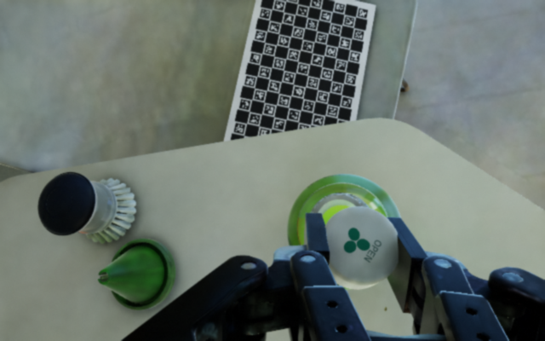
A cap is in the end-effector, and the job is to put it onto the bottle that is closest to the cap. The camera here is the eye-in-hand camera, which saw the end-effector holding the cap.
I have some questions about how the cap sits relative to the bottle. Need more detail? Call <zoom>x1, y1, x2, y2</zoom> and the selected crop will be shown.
<zoom>280, 161, 460, 341</zoom>
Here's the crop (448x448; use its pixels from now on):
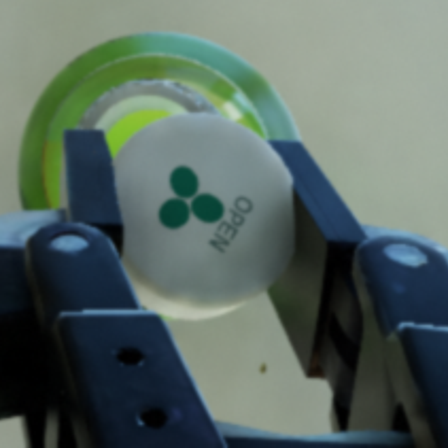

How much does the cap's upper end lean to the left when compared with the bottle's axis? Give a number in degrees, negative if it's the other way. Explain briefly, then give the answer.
Lower end at (182, 226)
10 mm back along its center line: (193, 215)
If it were straight, that would be at (182, 226)
The difference has a component of 11.9 px to the right
At about 6.53 px/mm, that's 11.9 / 6.53 = 1.8 mm
Its upper end leans asin(1.8 / 10) = 10° that way, so its lower end points to the left
=> -10

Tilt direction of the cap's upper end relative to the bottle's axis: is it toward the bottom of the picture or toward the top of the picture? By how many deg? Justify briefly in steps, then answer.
Lower end at (182, 226)
10 mm back along its center line: (193, 215)
If it were straight, that would be at (182, 226)
The difference has a component of 11.1 px toward the top of the picture
At about 6.53 px/mm, that's 11.1 / 6.53 = 1.7 mm
Its upper end leans asin(1.7 / 10) = 10° that way, so its lower end points toward the bottom of the picture
=> Up, 10 deg

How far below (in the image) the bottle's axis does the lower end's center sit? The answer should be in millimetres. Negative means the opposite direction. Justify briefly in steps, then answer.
Lower end at (182, 226), bottle at (147, 152)
Gap along the axis ≈ 7.1 mm
Pushed straight on, it lands at (182, 226)
Its miss has a component of 74.5 px toward the bottom of the picture
Scale that way ≈ 5.8 px/mm
Offset = 74.5 / 5.8 = 12.8 mm
=> +12.8
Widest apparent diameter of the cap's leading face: 188 px
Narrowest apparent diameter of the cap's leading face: 174 px
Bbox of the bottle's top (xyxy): [77, 84, 218, 223]
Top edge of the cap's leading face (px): (176, 138)
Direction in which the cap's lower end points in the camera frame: [0.02, 0.37, 0.93]
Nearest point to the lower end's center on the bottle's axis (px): (145, 149)
